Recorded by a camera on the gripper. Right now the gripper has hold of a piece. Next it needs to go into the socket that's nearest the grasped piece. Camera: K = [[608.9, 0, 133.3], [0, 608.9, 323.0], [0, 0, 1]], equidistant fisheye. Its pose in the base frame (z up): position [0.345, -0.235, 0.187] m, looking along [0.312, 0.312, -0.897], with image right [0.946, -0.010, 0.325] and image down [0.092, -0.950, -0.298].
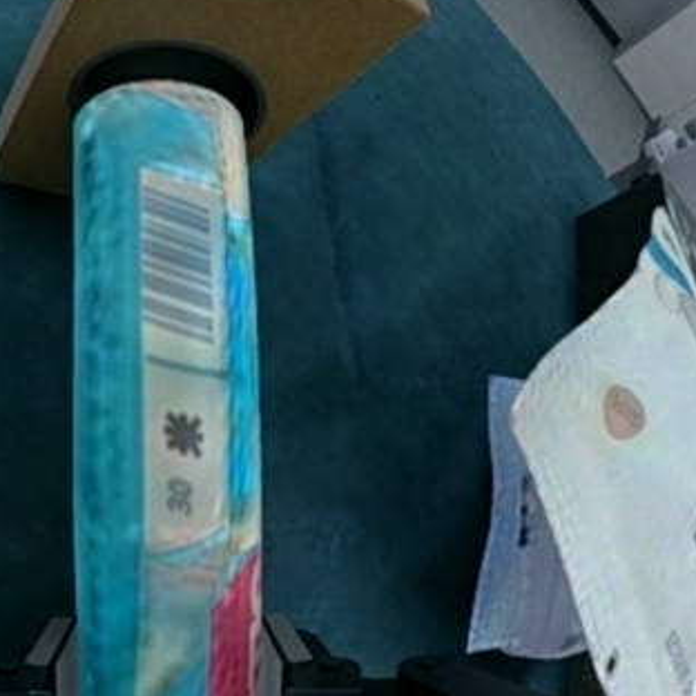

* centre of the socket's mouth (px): (167, 109)
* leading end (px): (159, 122)
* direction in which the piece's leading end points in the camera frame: [-0.01, -0.98, 0.19]
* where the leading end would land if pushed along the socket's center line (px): (159, 108)
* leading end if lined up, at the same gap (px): (167, 122)
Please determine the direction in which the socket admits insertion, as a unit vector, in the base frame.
[0.04, 1.00, 0.00]
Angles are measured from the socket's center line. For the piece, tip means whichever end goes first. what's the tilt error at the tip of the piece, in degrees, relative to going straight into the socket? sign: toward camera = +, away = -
+7.9°
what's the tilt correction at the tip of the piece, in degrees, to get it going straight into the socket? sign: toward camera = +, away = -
-7.9°
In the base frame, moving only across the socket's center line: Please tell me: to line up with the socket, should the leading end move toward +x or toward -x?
+x
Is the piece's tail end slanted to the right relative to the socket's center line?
yes
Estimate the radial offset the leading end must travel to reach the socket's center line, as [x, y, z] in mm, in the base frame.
[2.3, -0.1, 0.5]
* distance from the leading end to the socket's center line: 2 mm
